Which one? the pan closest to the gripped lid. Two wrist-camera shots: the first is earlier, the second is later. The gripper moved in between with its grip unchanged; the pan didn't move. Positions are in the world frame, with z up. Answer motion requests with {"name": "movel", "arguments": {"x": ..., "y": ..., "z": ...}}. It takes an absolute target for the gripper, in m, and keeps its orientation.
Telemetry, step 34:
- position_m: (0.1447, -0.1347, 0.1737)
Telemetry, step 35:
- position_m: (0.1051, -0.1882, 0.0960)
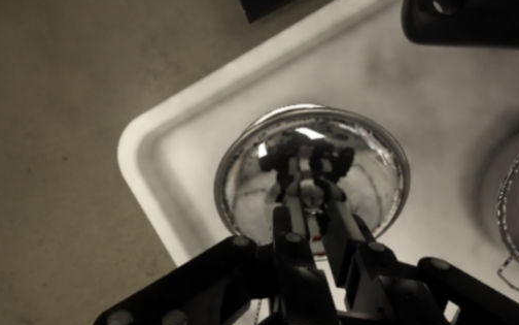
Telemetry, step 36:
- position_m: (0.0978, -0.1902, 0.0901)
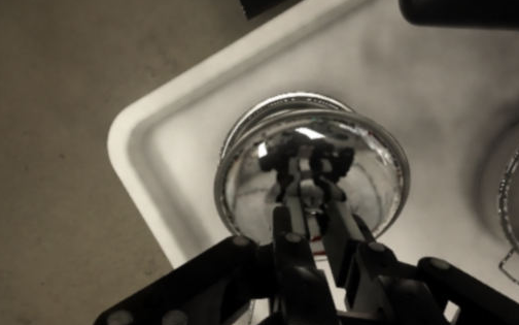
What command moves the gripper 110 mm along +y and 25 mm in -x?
{"name": "movel", "arguments": {"x": 0.0728, "y": -0.0802, "z": 0.0901}}

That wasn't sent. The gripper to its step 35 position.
{"name": "movel", "arguments": {"x": 0.1051, "y": -0.1882, "z": 0.0960}}
